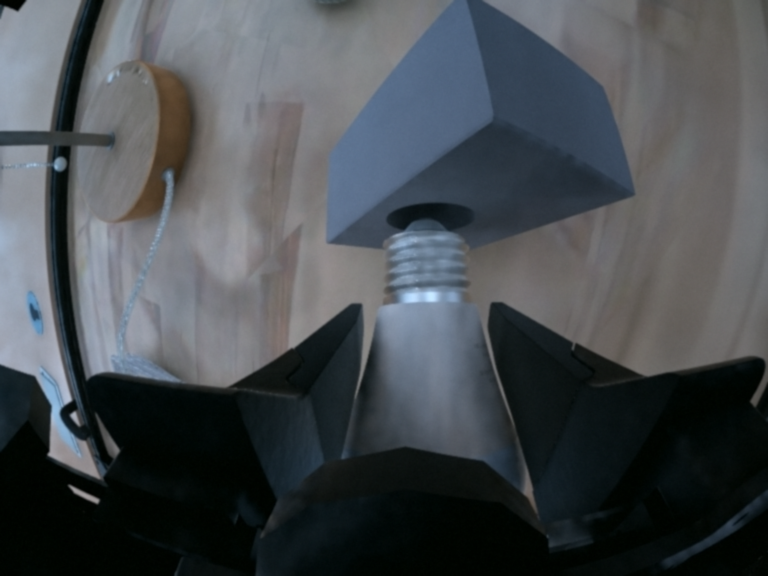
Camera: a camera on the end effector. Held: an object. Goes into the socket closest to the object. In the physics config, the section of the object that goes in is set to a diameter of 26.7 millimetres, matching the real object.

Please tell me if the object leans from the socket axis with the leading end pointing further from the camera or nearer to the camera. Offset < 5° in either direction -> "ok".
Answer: ok
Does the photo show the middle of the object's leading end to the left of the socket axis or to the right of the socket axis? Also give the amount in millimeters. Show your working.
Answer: Leading end at (424, 220), socket at (431, 219)
Gap along the axis ≈ 0.2 mm
Pushed straight in, it lands at (424, 220)
Its miss has a component of 6.4 px to the left
Scale that way ≈ 3.18 px/mm
Offset = 6.4 / 3.18 = 2.0 mm
So: 2.0 mm left
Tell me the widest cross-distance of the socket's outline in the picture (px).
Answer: 90
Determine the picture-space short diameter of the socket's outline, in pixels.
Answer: 29
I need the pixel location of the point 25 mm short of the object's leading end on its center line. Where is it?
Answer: (427, 299)
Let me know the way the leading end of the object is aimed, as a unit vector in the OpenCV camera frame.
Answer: [-0.01, -0.99, 0.16]
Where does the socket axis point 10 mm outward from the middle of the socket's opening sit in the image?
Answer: (432, 250)
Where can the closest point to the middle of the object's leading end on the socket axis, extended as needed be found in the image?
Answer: (431, 219)
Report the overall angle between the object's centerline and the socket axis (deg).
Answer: 1
